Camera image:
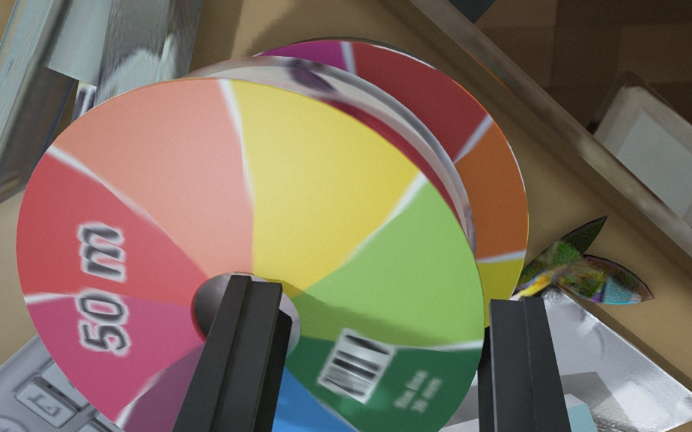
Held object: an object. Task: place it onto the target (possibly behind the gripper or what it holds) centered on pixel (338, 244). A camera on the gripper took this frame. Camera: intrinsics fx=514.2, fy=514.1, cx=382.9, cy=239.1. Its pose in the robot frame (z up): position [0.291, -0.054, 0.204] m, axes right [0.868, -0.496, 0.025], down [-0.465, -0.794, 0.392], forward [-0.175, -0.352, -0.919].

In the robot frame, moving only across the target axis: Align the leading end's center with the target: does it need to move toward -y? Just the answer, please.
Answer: yes
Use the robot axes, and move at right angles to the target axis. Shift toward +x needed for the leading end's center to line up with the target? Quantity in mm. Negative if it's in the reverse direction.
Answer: 12.4
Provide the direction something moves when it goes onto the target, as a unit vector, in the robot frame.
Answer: [0.00, 0.00, -1.00]
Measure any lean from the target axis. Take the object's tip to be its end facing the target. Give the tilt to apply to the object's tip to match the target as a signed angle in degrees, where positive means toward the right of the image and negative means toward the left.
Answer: -6°
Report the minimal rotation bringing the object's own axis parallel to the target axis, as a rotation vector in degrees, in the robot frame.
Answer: [1, 8, 0]
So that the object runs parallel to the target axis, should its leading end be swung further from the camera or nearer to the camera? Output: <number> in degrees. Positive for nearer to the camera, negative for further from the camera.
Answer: -5
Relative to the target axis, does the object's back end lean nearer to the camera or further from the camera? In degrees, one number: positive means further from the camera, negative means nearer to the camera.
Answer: 5
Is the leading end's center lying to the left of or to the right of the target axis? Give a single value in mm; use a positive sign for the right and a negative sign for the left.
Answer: -15.6
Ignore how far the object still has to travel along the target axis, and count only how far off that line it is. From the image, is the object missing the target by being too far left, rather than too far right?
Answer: Yes
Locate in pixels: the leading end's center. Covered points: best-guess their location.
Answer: (288, 251)
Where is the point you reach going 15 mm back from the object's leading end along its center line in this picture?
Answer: (274, 274)
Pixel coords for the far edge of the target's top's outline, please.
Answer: (299, 393)
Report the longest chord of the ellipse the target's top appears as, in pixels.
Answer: 387 px
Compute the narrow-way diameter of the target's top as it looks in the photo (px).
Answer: 355 px
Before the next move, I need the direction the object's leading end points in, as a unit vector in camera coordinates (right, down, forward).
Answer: [0.10, -0.43, 0.90]
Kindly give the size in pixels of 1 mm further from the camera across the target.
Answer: 2.7
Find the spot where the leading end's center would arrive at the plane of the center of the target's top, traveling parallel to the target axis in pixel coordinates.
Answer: (292, 239)
